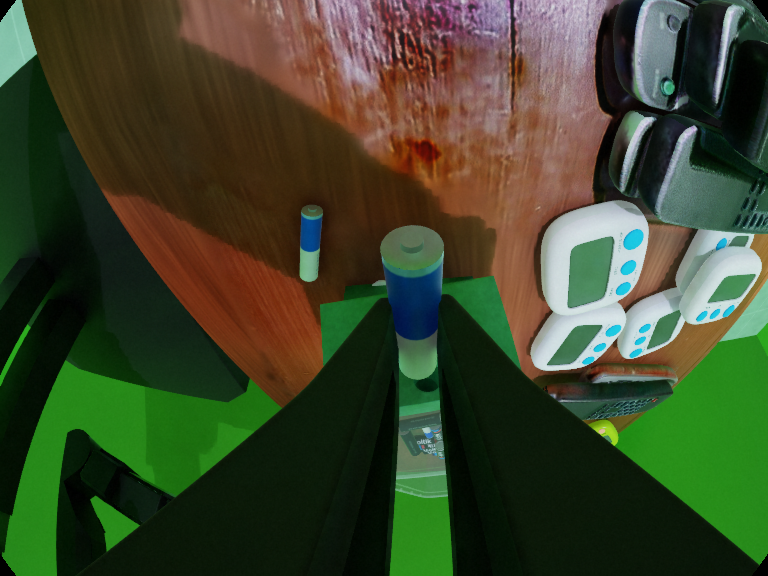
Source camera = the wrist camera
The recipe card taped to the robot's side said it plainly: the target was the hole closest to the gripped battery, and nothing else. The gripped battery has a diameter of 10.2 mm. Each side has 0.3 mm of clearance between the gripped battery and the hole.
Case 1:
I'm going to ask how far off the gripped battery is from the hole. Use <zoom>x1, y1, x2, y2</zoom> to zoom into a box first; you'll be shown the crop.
<zoom>330, 240, 500, 410</zoom>
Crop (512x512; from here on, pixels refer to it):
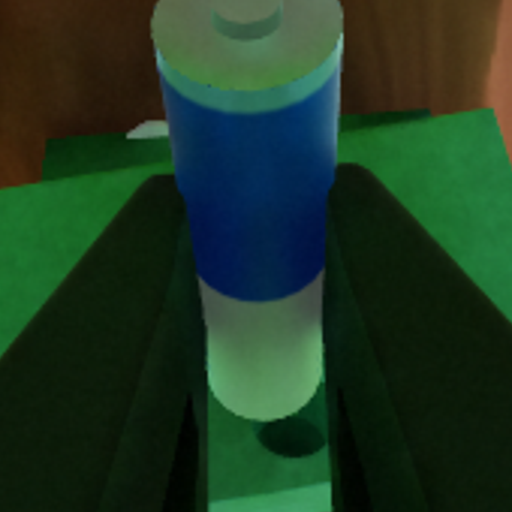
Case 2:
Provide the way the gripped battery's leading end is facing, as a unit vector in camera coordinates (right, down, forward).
[0.11, 0.62, 0.78]
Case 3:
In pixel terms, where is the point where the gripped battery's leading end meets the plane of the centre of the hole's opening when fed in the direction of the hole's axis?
(265,436)
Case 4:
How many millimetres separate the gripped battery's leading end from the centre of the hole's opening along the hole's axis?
Unclear from nearly end-on: about 29 to 42 mm. A side view would help.
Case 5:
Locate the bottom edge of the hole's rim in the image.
(296,457)
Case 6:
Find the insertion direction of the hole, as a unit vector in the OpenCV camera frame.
[0.10, 0.47, 0.88]
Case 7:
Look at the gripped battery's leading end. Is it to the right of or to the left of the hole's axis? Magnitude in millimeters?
3.7 mm left
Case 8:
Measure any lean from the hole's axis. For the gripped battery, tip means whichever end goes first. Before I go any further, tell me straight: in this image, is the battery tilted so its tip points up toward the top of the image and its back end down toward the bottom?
No
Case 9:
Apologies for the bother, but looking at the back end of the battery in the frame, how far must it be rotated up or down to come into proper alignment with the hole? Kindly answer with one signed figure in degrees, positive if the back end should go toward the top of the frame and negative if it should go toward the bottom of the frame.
-10°
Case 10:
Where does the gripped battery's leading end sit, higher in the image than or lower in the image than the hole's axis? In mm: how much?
2.7 mm lower
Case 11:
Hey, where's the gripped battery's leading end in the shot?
(264,370)
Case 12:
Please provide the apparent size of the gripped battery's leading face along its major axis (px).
114
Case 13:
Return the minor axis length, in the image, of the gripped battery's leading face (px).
102
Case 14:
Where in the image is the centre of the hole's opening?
(294,414)
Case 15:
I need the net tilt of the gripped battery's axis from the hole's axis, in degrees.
10
